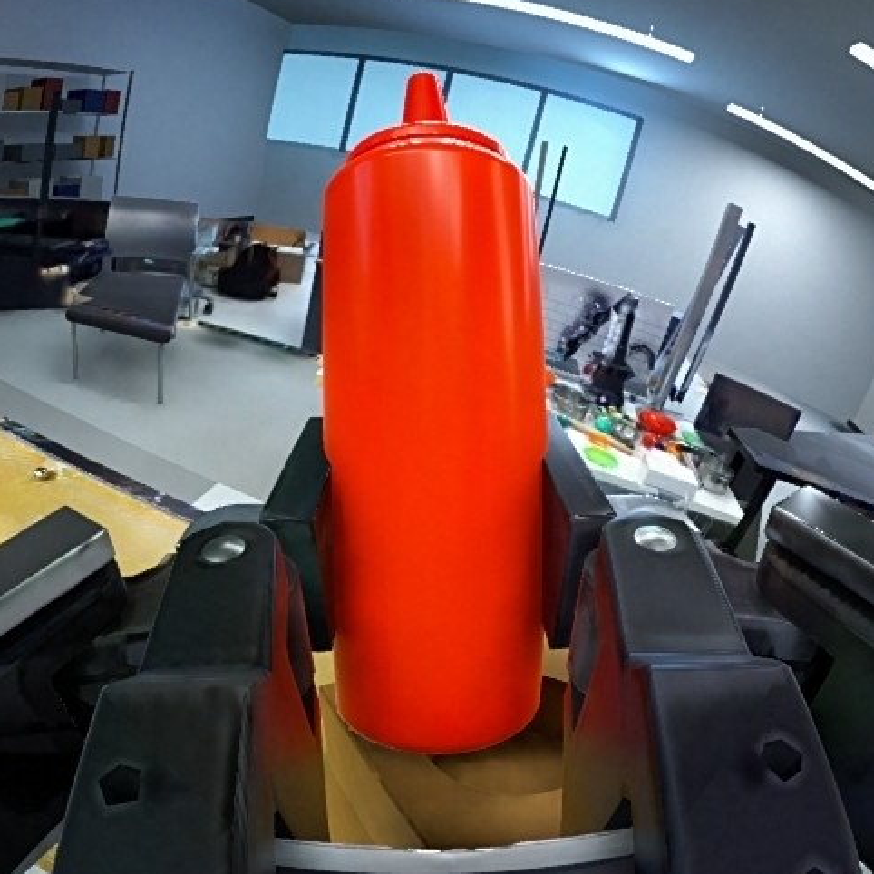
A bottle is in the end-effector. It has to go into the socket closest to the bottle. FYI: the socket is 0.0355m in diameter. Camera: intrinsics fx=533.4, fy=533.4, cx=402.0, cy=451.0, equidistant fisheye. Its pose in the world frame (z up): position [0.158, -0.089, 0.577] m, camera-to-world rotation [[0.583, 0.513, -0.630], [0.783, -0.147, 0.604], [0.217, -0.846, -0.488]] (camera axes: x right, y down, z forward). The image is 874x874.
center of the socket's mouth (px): [515, 726]
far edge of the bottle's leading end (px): [445, 669]
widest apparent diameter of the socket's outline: 193 px
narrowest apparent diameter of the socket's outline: 122 px
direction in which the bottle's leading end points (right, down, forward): [0.02, 1.00, 0.00]
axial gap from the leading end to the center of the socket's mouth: 8 mm
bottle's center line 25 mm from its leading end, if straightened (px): [436, 575]
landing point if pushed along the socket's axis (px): [438, 743]
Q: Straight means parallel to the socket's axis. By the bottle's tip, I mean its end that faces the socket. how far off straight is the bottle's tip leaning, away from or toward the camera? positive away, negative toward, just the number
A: -10.8°
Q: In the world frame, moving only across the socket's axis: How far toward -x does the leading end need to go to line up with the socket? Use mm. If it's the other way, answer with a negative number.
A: -6
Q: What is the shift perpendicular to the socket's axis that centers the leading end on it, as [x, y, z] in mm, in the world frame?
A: [5.8, 13.3, 2.6]
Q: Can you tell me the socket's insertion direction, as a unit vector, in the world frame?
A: [0.41, 0.00, -0.91]
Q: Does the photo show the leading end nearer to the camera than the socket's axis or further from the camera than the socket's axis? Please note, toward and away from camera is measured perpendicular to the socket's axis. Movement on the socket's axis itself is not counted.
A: nearer
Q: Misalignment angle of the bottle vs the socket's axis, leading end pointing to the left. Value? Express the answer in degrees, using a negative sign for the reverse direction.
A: -0.6
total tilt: 10.8 deg
